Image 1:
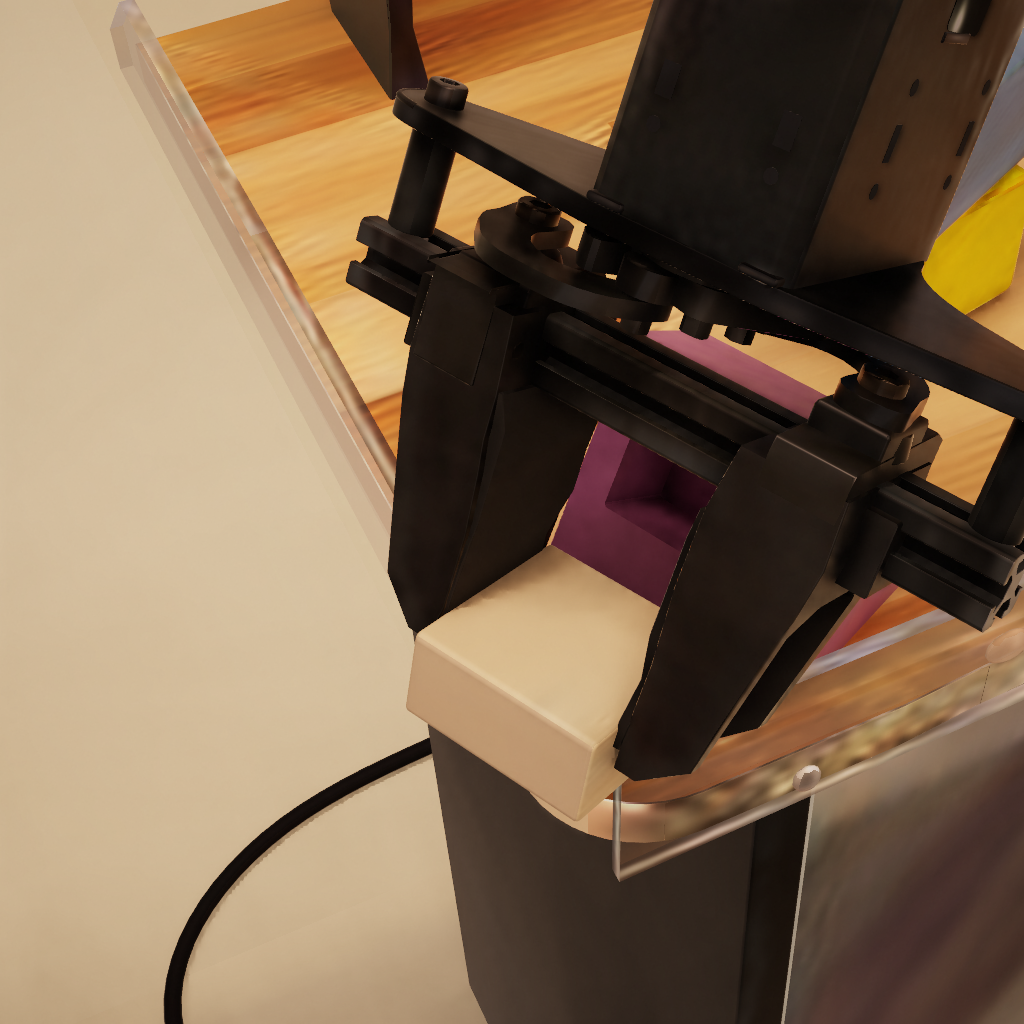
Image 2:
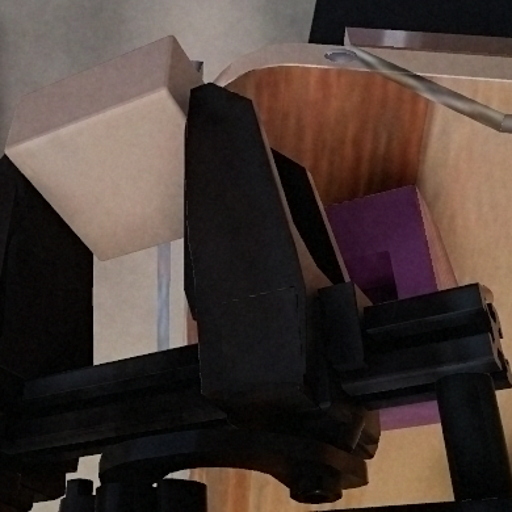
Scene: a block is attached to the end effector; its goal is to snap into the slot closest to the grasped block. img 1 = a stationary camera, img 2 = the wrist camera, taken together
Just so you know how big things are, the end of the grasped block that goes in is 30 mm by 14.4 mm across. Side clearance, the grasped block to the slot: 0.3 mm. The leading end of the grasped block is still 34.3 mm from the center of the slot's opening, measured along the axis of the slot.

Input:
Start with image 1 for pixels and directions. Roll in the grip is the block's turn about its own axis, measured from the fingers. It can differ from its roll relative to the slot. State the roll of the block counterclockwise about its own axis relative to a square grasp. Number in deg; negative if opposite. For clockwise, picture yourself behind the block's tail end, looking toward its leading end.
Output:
1
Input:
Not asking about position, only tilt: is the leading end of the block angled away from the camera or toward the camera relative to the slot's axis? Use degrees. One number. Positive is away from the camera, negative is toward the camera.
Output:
-9
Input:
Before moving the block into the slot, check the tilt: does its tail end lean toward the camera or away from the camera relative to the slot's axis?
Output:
Away
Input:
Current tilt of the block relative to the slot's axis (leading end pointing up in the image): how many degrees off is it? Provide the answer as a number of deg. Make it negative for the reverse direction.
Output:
16
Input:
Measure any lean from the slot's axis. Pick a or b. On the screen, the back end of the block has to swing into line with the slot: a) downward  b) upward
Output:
b
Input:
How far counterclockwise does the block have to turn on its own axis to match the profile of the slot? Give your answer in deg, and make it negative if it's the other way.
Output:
0
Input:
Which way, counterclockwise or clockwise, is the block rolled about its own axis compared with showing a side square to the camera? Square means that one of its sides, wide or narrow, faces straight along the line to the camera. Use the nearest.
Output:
Counterclockwise
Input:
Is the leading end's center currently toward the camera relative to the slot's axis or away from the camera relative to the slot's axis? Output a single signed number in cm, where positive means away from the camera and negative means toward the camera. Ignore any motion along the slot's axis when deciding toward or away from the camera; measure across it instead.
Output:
-0.48
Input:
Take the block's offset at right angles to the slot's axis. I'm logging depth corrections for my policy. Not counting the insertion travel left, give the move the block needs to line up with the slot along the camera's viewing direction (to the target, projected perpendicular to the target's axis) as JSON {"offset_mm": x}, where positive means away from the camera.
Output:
{"offset_mm": 4.8}
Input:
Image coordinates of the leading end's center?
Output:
(625, 627)
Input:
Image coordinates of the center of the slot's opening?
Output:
(692, 508)
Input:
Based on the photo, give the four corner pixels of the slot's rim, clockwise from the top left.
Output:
(635, 425), (787, 511), (751, 594), (603, 505)
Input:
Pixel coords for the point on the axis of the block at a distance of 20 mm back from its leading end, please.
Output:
(542, 690)
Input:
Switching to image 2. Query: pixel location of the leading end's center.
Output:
(177, 212)
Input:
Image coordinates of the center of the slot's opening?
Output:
(317, 302)
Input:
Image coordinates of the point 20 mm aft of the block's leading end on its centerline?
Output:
(119, 138)
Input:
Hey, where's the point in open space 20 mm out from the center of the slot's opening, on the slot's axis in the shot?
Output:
(283, 269)
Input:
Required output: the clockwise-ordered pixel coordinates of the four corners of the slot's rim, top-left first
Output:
(240, 283), (389, 249), (403, 324), (247, 353)
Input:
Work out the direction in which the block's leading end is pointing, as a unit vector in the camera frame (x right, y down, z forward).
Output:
[0.52, 0.62, 0.58]
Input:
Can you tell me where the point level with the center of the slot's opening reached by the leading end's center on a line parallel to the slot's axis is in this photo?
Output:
(247, 275)
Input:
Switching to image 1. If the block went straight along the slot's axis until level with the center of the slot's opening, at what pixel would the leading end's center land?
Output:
(739, 596)
